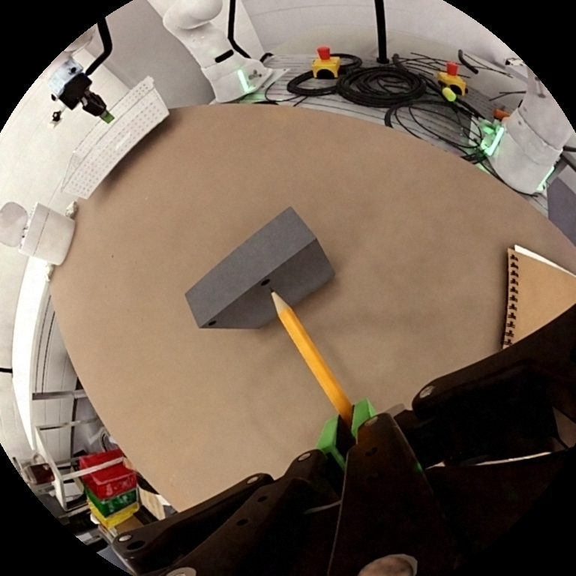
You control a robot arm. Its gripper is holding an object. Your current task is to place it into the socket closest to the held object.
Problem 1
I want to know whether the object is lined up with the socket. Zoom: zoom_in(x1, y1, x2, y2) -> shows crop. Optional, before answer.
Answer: zoom_in(220, 260, 320, 360)
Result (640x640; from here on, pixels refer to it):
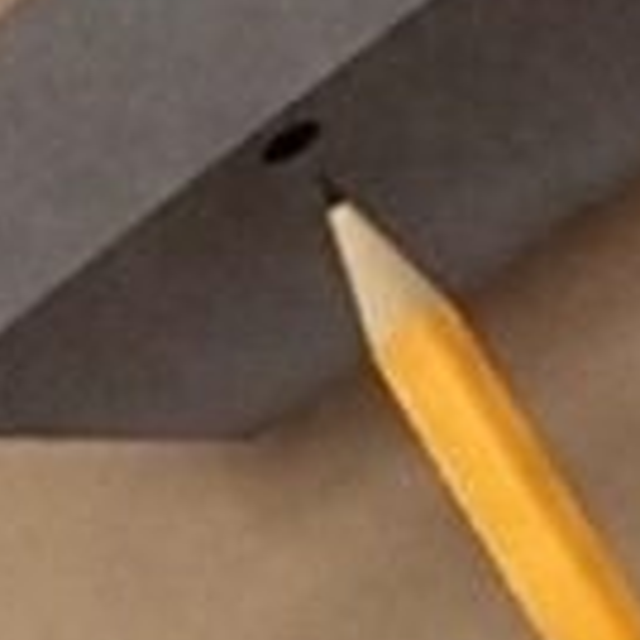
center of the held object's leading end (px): (316, 170)
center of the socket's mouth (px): (292, 141)
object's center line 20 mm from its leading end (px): (439, 374)
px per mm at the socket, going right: 11.6
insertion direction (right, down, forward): [-0.52, -0.80, 0.31]
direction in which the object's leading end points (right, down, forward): [-0.51, -0.80, 0.32]
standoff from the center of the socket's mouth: 4.8 mm
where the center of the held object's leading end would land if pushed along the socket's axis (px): (289, 125)
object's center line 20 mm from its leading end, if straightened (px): (440, 373)
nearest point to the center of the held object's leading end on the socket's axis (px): (319, 186)
